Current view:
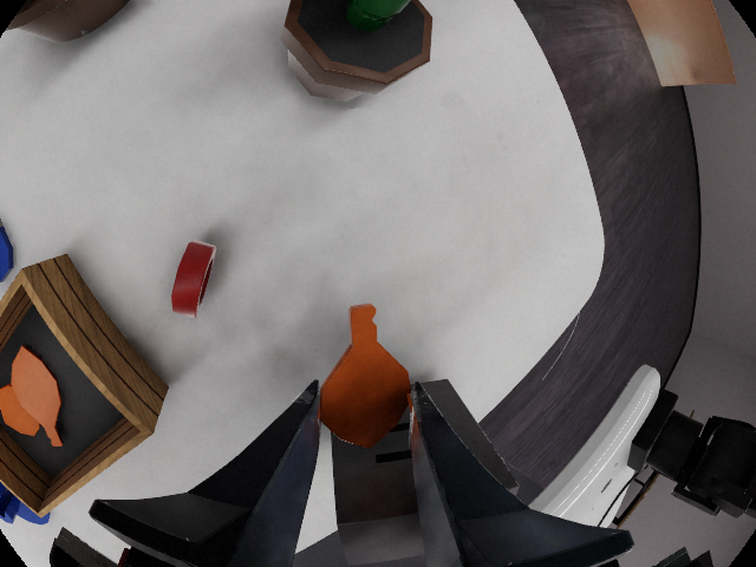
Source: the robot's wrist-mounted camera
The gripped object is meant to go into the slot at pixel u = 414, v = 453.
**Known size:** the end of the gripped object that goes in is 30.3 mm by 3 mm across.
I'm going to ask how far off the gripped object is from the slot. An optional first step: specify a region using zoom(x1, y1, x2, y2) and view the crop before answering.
zoom(210, 200, 480, 470)
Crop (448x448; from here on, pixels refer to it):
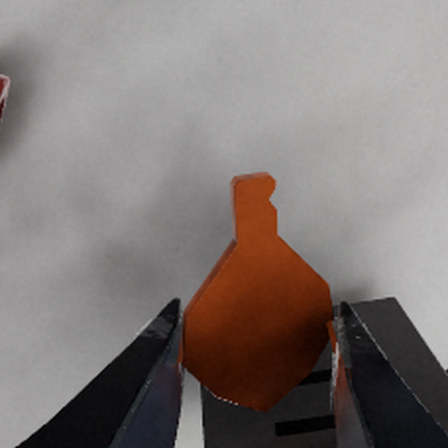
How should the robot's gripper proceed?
Turn the gripped object 12.2° clockwise, as seen from its back end. Shift the gripped object 17.6 mm to the right and 2.2 mm away from the viewer. Then slide it straight in.
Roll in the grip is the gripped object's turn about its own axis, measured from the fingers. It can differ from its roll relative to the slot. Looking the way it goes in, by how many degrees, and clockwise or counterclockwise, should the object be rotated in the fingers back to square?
It should be rotated 22.6° clockwise back to square.
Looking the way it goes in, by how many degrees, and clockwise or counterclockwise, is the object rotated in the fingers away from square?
It's rotated 22.6° counterclockwise away from square.
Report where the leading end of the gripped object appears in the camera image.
[264, 409]
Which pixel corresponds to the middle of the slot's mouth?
[340, 419]
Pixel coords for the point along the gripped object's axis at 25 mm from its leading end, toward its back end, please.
[259, 325]
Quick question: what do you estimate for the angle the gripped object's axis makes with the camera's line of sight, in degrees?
44.2
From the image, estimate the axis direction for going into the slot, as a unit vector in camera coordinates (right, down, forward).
[0.03, 0.96, 0.26]
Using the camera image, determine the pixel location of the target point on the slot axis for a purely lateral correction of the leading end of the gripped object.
[340, 401]
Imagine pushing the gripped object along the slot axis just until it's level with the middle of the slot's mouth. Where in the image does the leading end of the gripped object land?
[265, 427]
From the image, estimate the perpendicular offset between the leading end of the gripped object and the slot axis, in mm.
17.7
